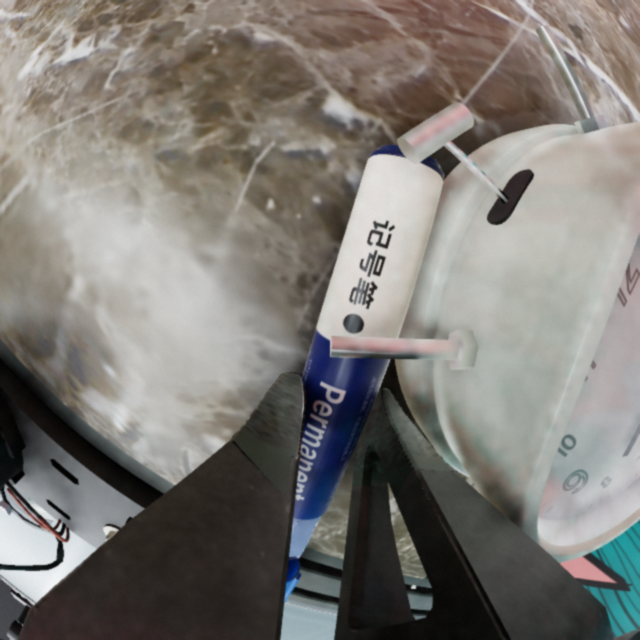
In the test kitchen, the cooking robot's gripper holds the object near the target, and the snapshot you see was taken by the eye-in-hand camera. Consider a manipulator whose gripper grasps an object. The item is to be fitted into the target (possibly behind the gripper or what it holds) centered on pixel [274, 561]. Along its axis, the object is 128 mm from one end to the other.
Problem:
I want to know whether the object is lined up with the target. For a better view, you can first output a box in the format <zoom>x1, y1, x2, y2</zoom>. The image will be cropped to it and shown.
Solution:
<zoom>180, 400, 420, 640</zoom>
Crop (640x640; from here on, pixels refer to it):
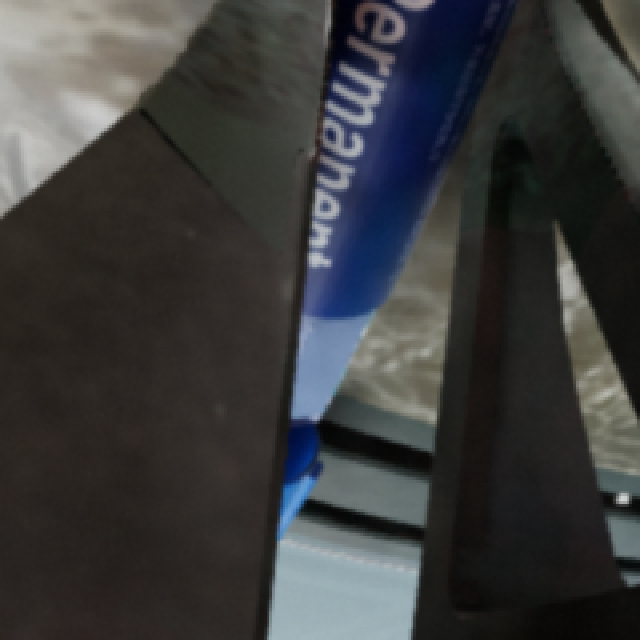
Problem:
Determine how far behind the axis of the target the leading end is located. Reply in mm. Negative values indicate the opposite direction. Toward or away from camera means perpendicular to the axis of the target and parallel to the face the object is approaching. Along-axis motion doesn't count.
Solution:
2
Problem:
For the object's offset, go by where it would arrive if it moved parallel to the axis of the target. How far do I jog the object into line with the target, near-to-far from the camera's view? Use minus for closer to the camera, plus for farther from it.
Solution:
-2 mm
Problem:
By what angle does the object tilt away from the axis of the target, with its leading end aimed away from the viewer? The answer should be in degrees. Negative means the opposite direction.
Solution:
1
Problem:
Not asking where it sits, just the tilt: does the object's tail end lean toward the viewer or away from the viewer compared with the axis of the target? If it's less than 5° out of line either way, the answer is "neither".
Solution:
neither
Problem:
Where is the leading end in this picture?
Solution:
(272, 378)
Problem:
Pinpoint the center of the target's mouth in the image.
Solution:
(252, 431)
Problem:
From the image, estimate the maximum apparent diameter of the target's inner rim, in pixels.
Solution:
132 px
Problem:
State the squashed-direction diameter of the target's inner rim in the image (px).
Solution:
99 px
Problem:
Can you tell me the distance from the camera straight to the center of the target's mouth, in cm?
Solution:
13.5 cm
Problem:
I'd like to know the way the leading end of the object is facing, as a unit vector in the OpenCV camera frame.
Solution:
[-0.27, 0.93, 0.24]
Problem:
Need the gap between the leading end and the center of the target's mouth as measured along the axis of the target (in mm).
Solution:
12 mm
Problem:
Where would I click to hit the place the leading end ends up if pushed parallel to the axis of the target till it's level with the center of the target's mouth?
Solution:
(254, 419)
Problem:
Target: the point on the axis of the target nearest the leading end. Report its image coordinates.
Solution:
(270, 391)
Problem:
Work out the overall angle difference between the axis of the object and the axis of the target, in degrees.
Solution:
2°
